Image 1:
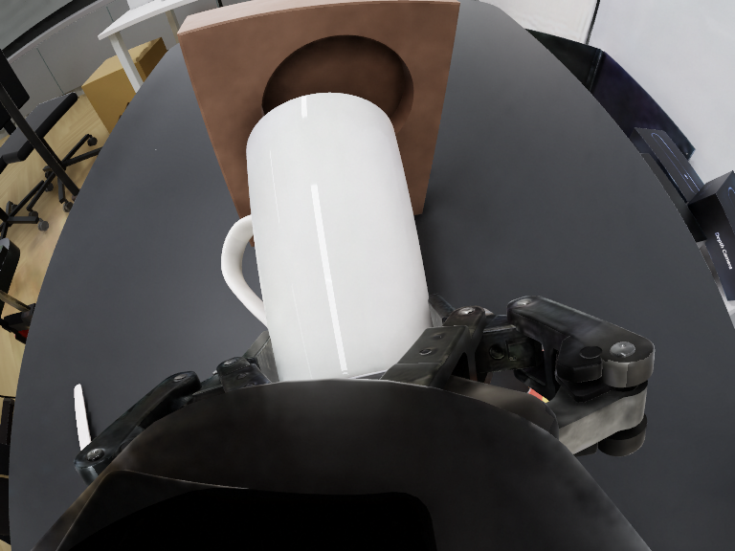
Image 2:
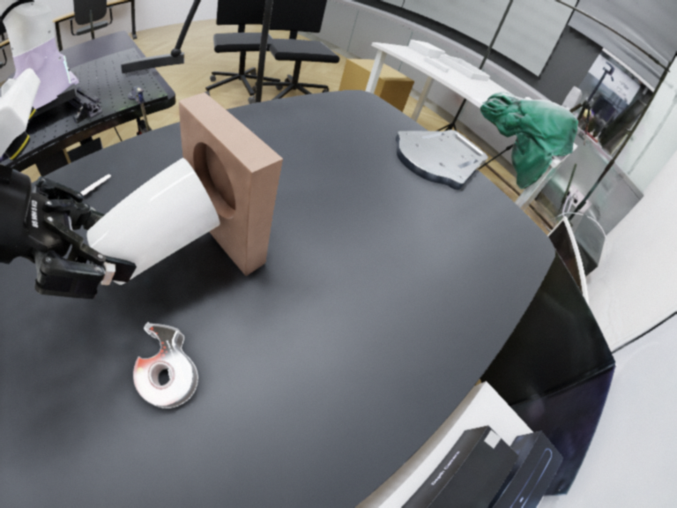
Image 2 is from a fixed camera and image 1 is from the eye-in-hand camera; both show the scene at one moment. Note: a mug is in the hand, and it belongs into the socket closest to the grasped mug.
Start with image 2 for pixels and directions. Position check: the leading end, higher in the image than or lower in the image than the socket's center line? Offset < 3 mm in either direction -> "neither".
lower

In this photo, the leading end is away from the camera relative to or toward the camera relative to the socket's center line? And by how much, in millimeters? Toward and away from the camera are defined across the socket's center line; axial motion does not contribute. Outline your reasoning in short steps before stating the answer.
Image 2: leading end at (200, 191), socket at (212, 181)
Image 1: leading end at (321, 148), socket at (340, 106)
Let g be the gap along the axis, d the offset away from image 2's camera, and s the offset downward in image 2
s ≈ 4.1 mm
In image 2 it looks 16.4 mm out along the axis: 0.94 g + 0.35 d = 16.4
In image 1 it looks -18.7 mm across the axis (right is positive): -0.84 d + 0.54 s = -18.7
Solving: g = 8.2 mm, d = 24.9 mm
So: away, 24.9 mm

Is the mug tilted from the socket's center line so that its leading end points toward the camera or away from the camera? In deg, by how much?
toward, 10 degrees
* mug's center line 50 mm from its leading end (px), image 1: (333, 222)
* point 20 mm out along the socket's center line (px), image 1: (347, 125)
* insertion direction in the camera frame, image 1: [-0.25, -0.83, 0.50]
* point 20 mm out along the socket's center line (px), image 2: (195, 189)
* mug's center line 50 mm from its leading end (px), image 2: (162, 216)
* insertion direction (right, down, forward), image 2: [0.66, -0.51, 0.56]
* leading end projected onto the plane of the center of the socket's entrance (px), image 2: (207, 188)
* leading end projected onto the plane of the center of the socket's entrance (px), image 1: (318, 139)

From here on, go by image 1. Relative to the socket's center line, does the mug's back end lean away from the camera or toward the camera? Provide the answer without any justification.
away
